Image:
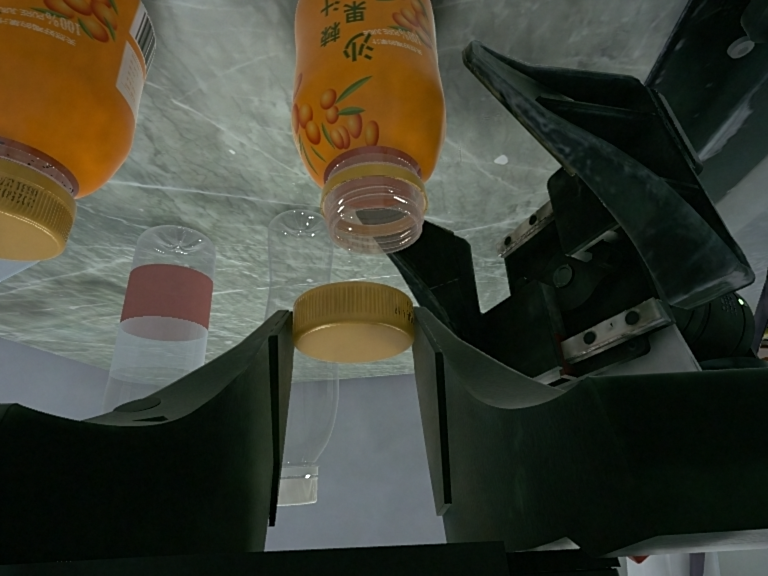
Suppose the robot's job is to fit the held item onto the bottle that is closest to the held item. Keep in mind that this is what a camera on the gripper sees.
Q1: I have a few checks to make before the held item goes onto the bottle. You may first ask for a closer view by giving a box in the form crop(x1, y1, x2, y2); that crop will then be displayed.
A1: crop(250, 170, 540, 460)
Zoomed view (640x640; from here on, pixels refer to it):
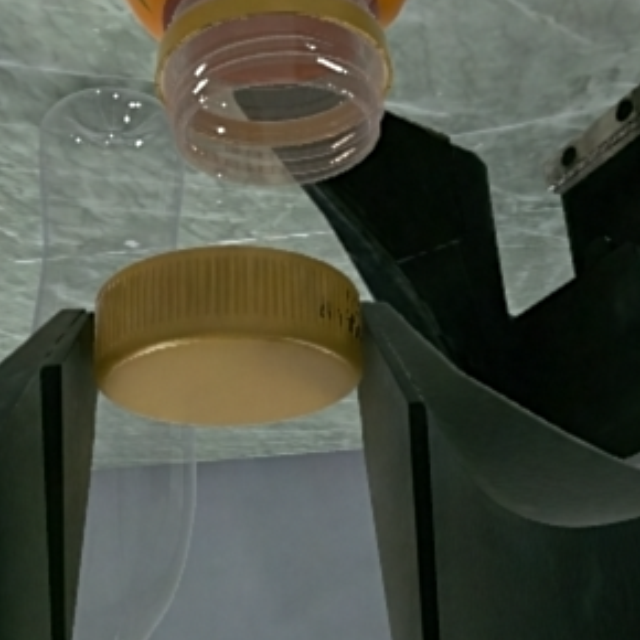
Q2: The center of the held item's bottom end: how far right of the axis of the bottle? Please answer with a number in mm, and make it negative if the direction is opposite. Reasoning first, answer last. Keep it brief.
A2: Leading end at [229, 307], bottle at [277, 138]
Gap along the axis ≈ 29.7 mm
Pushed straight on, it lands at [224, 141]
Its miss has a component of 52.8 px left
Scale that way ≈ 6.0 px/mm
Offset = 52.8 / 6.0 = 8.8 mm
=> -8.8
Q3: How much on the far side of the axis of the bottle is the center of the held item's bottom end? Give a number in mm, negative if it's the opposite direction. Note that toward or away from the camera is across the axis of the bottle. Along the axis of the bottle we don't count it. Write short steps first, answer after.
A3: Leading end at [229, 307], bottle at [277, 138]
Gap along the axis ≈ 29.7 mm
Pushed straight on, it lands at [224, 141]
Its miss has a component of 0.7 px away from the camera
Scale that way ≈ 3.12 px/mm
Offset = 0.7 / 3.12 = 0.2 mm
=> 0.2
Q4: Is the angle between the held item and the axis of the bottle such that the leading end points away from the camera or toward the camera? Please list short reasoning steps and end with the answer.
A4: If it were straight, the held item would be seen about 69° from end-on
It's seen about 65° from end-on
Its back end leans 69 - 65 = 4° toward the camera, so its leading end points away from the camera
=> Away
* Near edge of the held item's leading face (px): [222, 244]
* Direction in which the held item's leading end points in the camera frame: [-0.04, -0.88, 0.47]
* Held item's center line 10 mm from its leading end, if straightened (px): [230, 370]
